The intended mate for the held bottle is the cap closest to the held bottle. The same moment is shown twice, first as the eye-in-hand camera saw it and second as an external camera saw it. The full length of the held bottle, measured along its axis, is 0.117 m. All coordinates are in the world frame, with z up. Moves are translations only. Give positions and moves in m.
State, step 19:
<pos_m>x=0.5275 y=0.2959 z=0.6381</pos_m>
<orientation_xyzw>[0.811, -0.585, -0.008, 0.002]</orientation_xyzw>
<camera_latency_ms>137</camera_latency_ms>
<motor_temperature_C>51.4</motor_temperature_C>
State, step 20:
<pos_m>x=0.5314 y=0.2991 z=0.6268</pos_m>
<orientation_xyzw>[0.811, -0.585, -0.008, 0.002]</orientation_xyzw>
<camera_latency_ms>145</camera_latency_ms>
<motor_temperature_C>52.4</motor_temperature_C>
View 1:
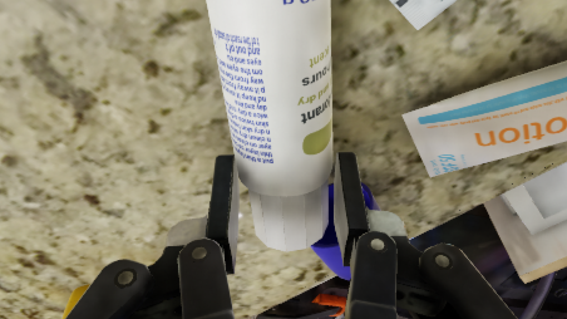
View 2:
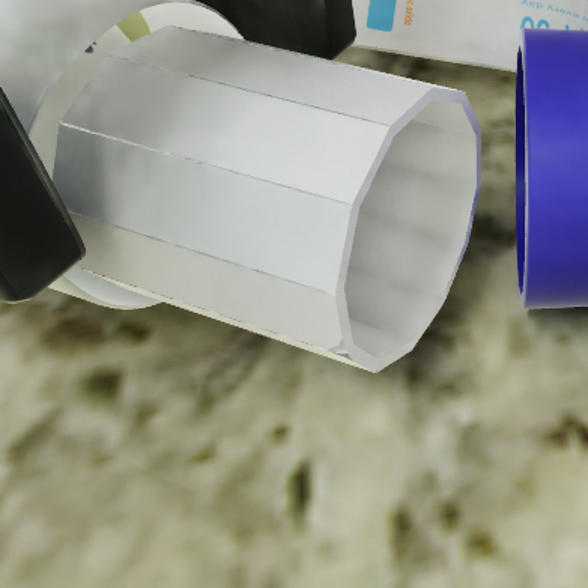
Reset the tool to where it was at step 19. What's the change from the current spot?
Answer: x=-0.0039 y=-0.0032 z=0.0113
